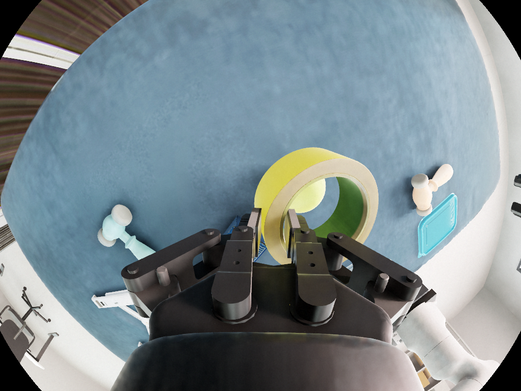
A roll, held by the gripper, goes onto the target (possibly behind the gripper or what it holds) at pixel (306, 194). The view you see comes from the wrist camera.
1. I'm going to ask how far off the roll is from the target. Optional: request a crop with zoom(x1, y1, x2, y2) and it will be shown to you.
zoom(200, 120, 360, 280)
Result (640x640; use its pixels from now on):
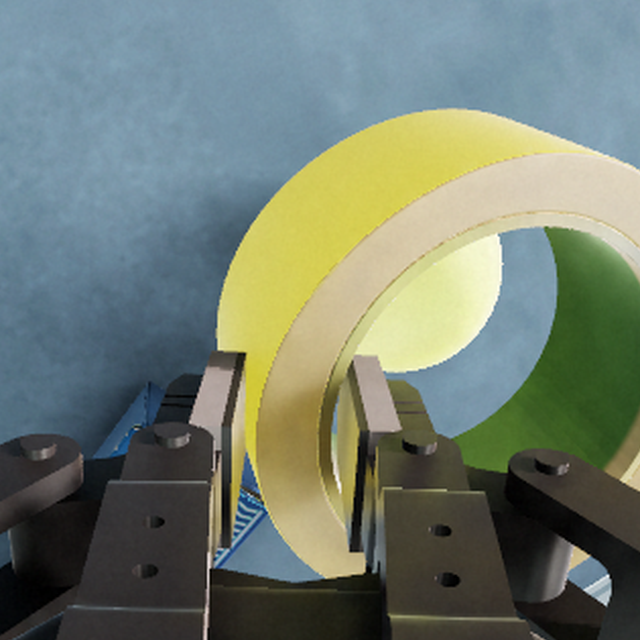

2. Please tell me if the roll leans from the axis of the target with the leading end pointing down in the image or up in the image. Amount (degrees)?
Up, 4°

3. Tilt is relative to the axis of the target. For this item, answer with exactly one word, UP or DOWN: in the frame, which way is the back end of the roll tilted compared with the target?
DOWN

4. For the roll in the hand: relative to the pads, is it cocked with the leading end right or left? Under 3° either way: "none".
Left

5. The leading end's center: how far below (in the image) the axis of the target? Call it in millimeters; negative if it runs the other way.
-0.3

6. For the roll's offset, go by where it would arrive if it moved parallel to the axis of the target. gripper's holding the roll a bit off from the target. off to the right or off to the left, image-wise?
to the left

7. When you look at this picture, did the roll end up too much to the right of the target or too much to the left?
left

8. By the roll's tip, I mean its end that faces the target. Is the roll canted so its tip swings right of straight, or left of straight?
Left

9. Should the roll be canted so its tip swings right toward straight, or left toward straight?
Right

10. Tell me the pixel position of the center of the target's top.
(426, 296)

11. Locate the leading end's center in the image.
(426, 316)

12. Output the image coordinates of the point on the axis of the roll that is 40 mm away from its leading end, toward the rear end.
(495, 389)

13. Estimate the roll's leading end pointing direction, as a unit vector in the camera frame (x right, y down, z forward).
[-0.17, -0.36, 0.92]

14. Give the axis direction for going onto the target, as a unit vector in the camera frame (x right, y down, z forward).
[-0.08, -0.30, 0.95]

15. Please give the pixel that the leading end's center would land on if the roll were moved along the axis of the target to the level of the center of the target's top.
(407, 295)

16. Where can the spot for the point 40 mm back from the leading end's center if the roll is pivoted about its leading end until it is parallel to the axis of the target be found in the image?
(481, 378)

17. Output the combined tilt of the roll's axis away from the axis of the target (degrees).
6°
